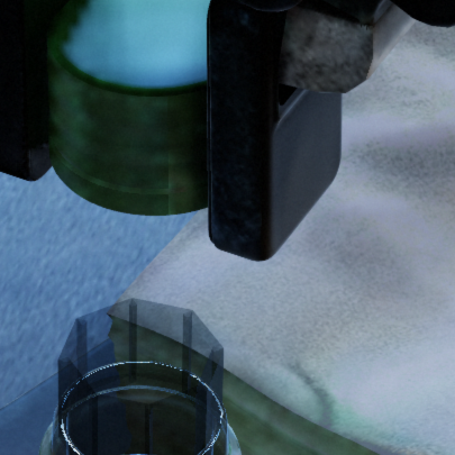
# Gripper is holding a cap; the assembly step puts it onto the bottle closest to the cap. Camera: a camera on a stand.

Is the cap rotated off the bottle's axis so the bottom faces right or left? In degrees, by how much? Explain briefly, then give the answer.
Bottom at (156, 151)
10 mm back along its center line: (155, 83)
If it were straight, that would be at (157, 86)
The difference has a component of 1.7 px left
At about 8.48 px/mm, that's 1.7 / 8.48 = 0.2 mm
Its rear end leans asin(0.2 / 10) = 1° that way, so its bottom points right
Final answer: 1 deg right

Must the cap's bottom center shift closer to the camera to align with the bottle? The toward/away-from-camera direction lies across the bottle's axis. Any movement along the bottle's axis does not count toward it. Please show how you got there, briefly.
Bottom at (156, 151), bottle at (141, 354)
Gap along the axis ≈ 29.7 mm
Pushed straight on, it lands at (154, 332)
Its miss has a component of 22.2 px farther from the camera
Scale that way ≈ 5.53 px/mm
Offset = 22.2 / 5.53 = 4.0 mm
Final answer: yes

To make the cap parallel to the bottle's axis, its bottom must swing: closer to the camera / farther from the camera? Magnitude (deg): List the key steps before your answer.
Bottom at (156, 151)
10 mm back along its center line: (155, 83)
If it were straight, that would be at (157, 86)
The difference has a component of 3.5 px farther from the camera
At about 5.42 px/mm, that's 3.5 / 5.42 = 0.6 mm
Its rear end leans asin(0.6 / 10) = 3° that way, so its bottom points closer to the camera
Final answer: 3 deg farther

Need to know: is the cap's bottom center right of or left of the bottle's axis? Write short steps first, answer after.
Bottom at (156, 151), bottle at (141, 354)
Gap along the axis ≈ 29.7 mm
Pushed straight on, it lands at (154, 332)
Its miss has a component of 12.8 px right
Scale that way ≈ 8.03 px/mm
Offset = 12.8 / 8.03 = 1.6 mm
Final answer: right
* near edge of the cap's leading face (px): (156, 217)
